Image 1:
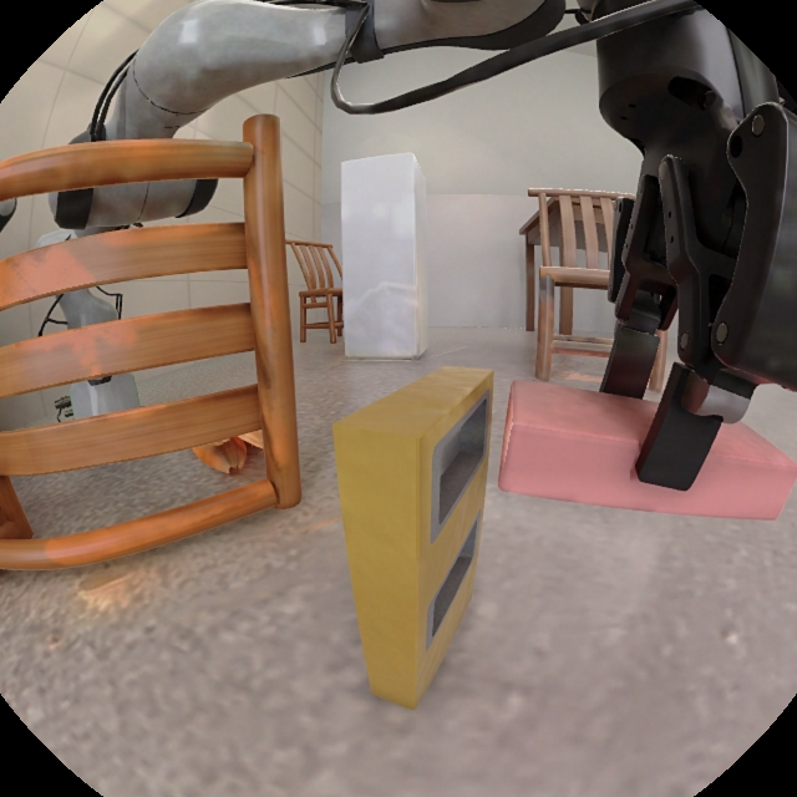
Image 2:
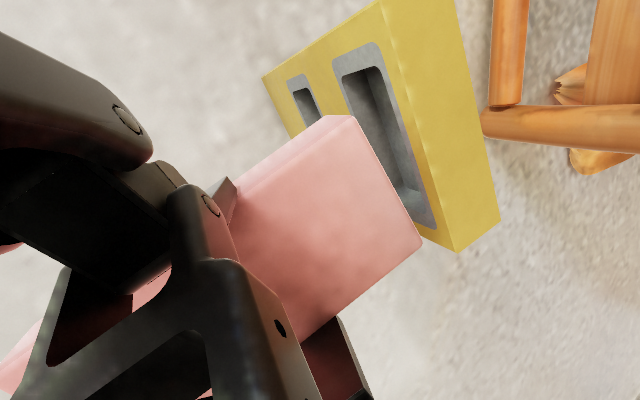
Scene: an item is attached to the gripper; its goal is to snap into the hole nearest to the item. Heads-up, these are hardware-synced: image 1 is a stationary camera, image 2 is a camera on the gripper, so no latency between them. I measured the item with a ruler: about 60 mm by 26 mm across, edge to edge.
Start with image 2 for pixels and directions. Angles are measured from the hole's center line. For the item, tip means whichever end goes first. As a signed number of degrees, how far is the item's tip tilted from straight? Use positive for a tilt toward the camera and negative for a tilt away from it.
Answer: +7.7°
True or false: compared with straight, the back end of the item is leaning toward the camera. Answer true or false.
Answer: false
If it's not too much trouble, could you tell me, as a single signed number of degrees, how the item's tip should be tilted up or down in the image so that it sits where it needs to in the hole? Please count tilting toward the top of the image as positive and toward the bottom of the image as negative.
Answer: -5.2°
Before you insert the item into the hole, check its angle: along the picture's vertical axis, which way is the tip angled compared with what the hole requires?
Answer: Up
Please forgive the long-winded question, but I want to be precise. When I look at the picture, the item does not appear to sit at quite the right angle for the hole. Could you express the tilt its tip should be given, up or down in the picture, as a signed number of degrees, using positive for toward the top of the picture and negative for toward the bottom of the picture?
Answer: -5.2°
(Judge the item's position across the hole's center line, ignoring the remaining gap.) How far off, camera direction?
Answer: 8.0 mm too close to the camera.
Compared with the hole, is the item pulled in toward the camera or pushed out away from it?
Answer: Pulled in
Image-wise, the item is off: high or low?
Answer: Low
